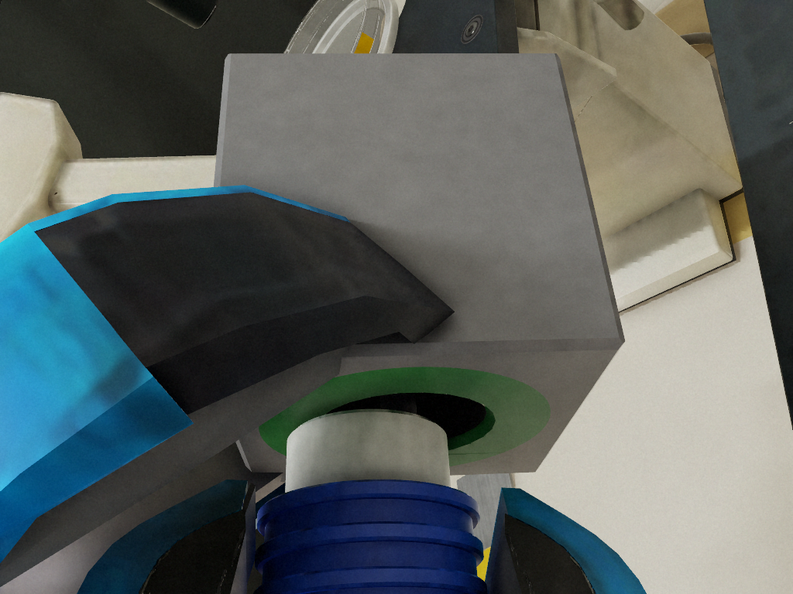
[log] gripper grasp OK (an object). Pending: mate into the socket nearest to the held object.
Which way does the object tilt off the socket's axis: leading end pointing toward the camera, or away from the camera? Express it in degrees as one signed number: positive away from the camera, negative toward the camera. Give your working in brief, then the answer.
If it were straight, the object would be seen about 71° from end-on
It's seen about 69° from end-on
Its back end leans 71 - 69 = 2° toward the camera, so its leading end points away from the camera
Answer: 2
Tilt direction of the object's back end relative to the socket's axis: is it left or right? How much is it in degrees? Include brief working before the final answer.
Leading end at [367, 437]
20 mm back along its center line: [369, 539]
If it were straight, that would be at [372, 539]
The difference has a component of 2.4 px left
At about 5.32 px/mm, that's 2.4 / 5.32 = 0.5 mm
Its back end leans asin(0.5 / 20) = 1° that way, so its leading end points right
Answer: 1° left
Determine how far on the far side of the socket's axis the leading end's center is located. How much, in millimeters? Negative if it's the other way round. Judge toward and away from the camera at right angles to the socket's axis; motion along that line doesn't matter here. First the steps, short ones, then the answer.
Leading end at [367, 437], socket at [404, 427]
Gap along the axis ≈ 1.3 mm
Pushed straight in, it lands at [367, 431]
Its miss has a component of 2.4 px away from the camera
Scale that way ≈ 1.72 px/mm
Offset = 2.4 / 1.72 = 1.4 mm
Answer: 1.4
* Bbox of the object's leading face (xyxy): [287, 406, 446, 463]
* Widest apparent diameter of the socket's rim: 172 px
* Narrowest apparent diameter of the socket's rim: 60 px
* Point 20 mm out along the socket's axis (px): [411, 528]
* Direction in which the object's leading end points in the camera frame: [-0.04, -0.86, 0.52]
